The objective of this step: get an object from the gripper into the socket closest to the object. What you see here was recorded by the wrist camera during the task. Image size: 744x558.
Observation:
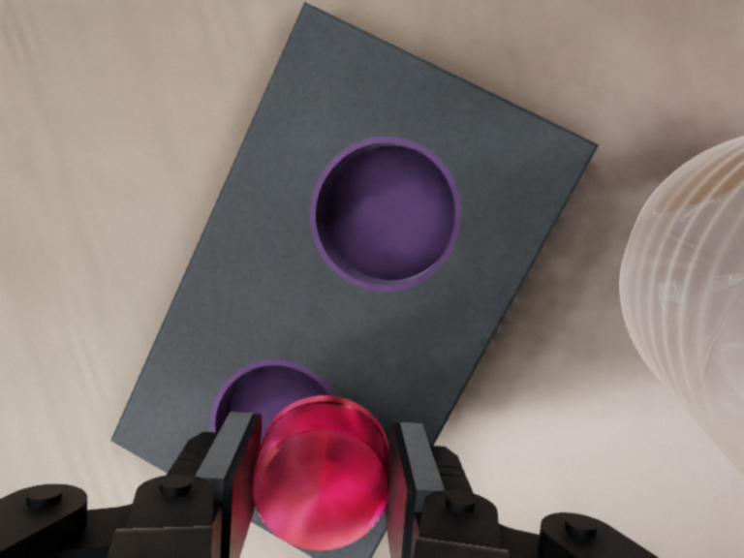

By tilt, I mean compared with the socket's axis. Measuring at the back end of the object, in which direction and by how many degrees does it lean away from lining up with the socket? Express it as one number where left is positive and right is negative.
-11.1°

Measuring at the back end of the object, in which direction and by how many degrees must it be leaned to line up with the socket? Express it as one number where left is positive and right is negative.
+11.1°

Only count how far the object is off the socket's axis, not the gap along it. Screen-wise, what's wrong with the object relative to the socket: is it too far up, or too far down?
It's too far down on the screen.

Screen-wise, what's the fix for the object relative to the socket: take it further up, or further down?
Take it further up on the screen.

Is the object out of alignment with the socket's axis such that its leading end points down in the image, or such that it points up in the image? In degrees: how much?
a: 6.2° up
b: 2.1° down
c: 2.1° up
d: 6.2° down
a

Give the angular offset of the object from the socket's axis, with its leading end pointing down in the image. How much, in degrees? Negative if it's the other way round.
-6.2

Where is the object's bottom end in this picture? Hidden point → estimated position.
[324, 455]

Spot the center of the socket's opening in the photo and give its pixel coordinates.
[277, 430]

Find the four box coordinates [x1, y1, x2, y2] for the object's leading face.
[260, 395, 388, 512]

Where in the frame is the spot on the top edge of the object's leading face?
[323, 394]

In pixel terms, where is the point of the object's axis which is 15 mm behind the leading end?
[321, 488]

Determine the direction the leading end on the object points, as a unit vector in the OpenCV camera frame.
[-0.02, -0.23, 0.97]

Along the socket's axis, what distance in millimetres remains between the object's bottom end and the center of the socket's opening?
8.7 mm

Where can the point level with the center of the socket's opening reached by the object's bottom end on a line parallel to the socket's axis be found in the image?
[333, 442]

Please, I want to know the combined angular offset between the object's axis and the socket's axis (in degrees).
12.7°
